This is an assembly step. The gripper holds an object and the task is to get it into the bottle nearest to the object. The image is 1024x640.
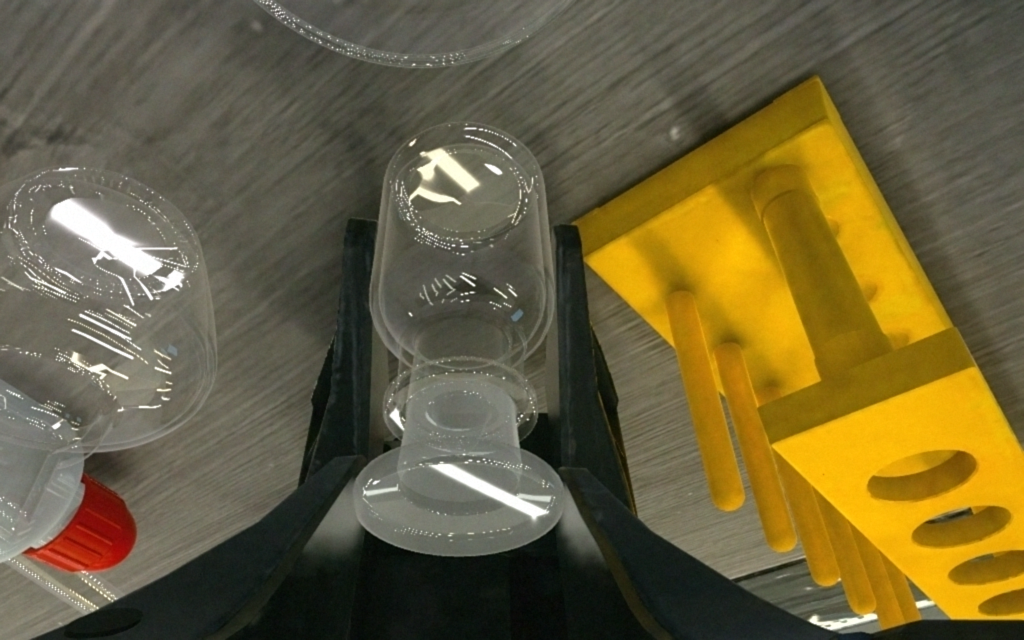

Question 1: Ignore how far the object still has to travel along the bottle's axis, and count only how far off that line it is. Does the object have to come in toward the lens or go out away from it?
out
